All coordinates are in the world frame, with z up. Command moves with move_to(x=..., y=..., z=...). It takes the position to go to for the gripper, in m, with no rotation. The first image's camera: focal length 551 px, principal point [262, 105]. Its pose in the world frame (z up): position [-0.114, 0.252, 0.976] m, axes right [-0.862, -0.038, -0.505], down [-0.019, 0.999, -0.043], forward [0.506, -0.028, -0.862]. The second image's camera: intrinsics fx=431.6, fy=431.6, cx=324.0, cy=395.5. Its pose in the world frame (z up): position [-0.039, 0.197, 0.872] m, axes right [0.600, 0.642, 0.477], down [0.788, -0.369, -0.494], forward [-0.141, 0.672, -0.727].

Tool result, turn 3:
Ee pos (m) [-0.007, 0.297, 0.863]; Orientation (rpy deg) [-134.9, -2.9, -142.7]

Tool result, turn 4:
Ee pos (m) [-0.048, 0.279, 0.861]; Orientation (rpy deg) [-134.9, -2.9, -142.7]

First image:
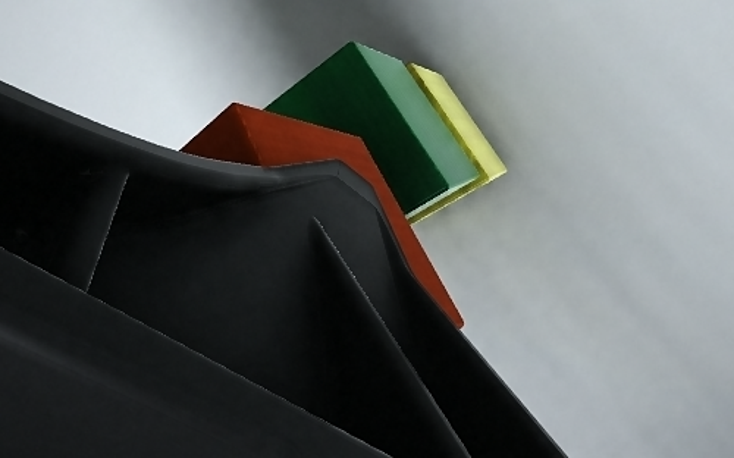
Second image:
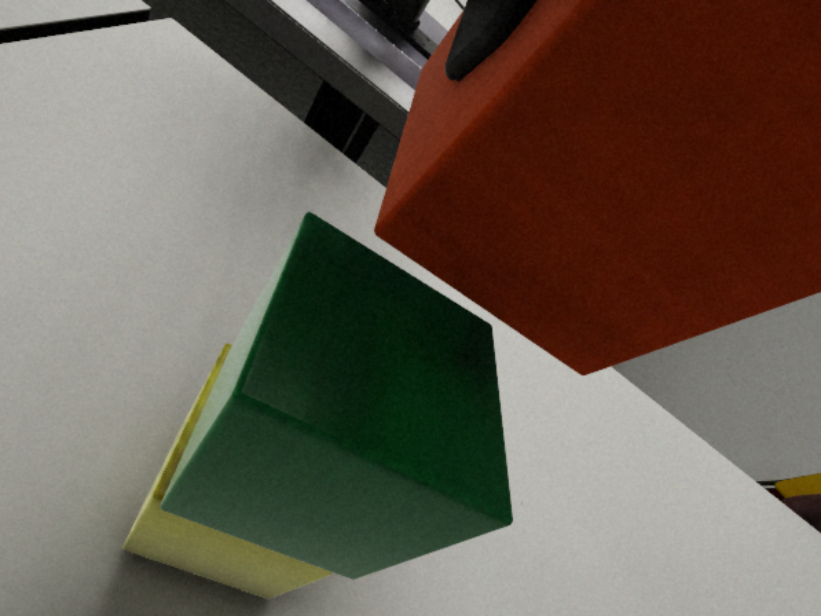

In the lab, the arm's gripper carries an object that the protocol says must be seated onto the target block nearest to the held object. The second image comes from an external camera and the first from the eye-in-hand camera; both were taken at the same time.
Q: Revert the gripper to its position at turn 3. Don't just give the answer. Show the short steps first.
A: Now at [-0.048, 0.279, 0.861]
Move by [0.041, 0.018, 0.002]
x: -0.048 + 0.041 = -0.007
y: 0.279 + 0.018 = 0.297
z: 0.861 + 0.002 = 0.863
So: move_to(x=-0.007, y=0.297, z=0.863)
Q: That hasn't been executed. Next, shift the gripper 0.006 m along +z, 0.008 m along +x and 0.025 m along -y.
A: move_to(x=-0.040, y=0.254, z=0.867)
